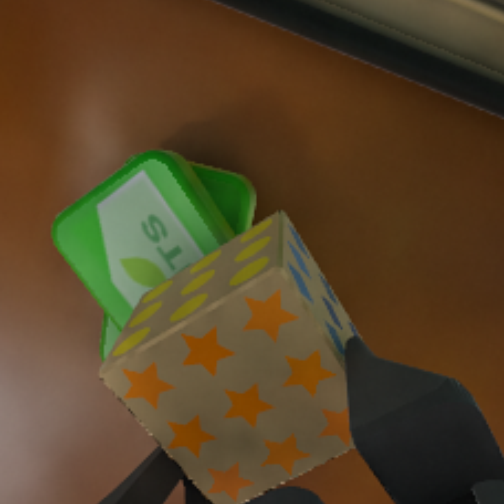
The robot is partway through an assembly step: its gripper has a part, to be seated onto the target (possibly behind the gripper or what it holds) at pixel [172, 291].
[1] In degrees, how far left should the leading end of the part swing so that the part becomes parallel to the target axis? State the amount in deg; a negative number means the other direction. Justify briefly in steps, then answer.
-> Leading end at (256, 320)
50 mm back along its center line: (248, 396)
If it were straight, that would be at (232, 368)
The difference has a component of 13.4 px right
At about 3.82 px/mm, that's 13.4 / 3.82 = 3.5 mm
Its rear end leans asin(3.5 / 50) = 4° that way, so its leading end points left
So: -4
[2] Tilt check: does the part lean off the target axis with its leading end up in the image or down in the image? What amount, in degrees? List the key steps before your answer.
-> Leading end at (256, 320)
50 mm back along its center line: (248, 396)
If it were straight, that would be at (232, 368)
The difference has a component of 29.5 px down in the image
At about 3.62 px/mm, that's 29.5 / 3.62 = 8.1 mm
Its rear end leans asin(8.1 / 50) = 9° that way, so its leading end points up in the image
So: Up, 9 degrees
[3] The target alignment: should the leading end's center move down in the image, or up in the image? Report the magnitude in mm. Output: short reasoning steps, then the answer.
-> Leading end at (256, 320), target at (172, 291)
Gap along the axis ≈ 10.9 mm
Pushed straight on, it lands at (260, 313)
Its miss has a component of 20.7 px down in the image
Scale that way ≈ 2.83 px/mm
Offset = 20.7 / 2.83 = 7.3 mm
So: Up, 7.3 mm
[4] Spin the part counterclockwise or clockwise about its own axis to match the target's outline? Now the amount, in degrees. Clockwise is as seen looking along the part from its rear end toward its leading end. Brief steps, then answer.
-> Across its leading end, its midline runs from (190, 358) to (326, 280)
Matched to the target, that would run from (192, 360) to (325, 278)
So it's rolled about 2° clockwise
So: Counterclockwise, 2 degrees
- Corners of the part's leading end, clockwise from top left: (140, 295), (282, 207), (366, 344), (235, 415)
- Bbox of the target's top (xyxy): [39, 141, 298, 420]
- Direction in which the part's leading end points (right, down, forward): [-0.03, -0.50, 0.87]
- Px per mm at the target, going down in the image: 2.9
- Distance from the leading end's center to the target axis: 31.3 mm
